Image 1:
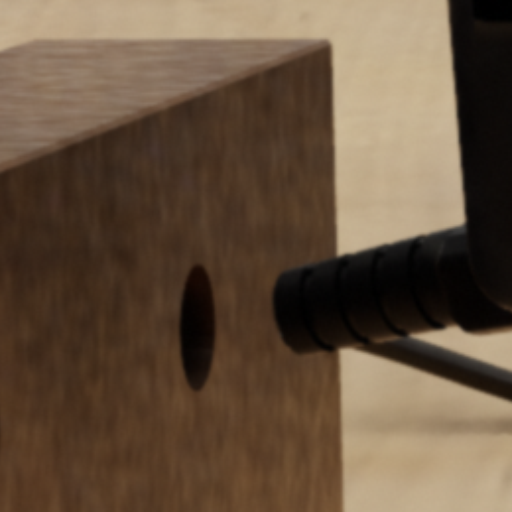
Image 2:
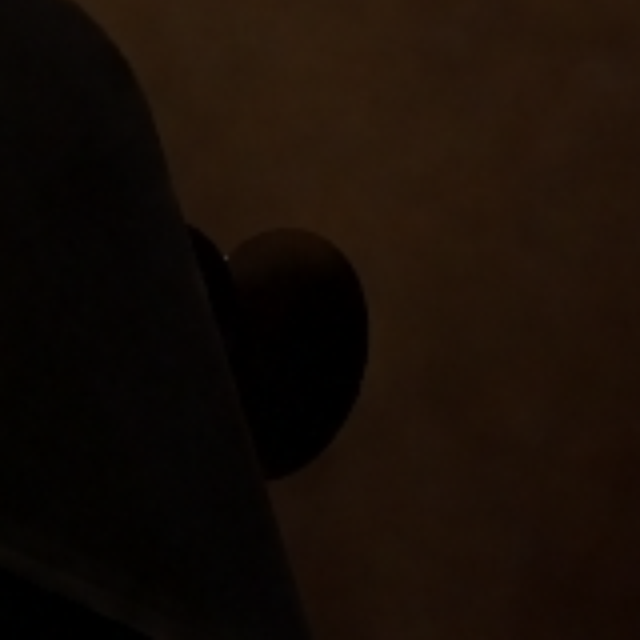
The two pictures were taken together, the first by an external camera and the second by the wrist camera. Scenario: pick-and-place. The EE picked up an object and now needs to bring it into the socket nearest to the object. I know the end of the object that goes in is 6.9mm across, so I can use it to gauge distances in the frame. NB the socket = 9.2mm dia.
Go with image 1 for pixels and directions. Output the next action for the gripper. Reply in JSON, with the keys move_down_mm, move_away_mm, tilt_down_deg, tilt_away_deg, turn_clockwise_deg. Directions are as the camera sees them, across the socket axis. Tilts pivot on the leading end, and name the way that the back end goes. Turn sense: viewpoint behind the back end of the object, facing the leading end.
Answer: {"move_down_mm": 1.1, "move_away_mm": 2.4, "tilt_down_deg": 12, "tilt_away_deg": 14, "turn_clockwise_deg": 0}
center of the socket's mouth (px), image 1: (197, 327)
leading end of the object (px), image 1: (291, 314)
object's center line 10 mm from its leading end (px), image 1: (413, 286)
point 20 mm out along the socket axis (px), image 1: (469, 331)
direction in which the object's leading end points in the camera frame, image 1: [-0.81, 0.21, 0.55]
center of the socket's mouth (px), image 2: (270, 352)
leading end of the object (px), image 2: (160, 311)
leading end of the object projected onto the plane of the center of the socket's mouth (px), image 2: (321, 368)
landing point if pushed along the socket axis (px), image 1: (188, 312)
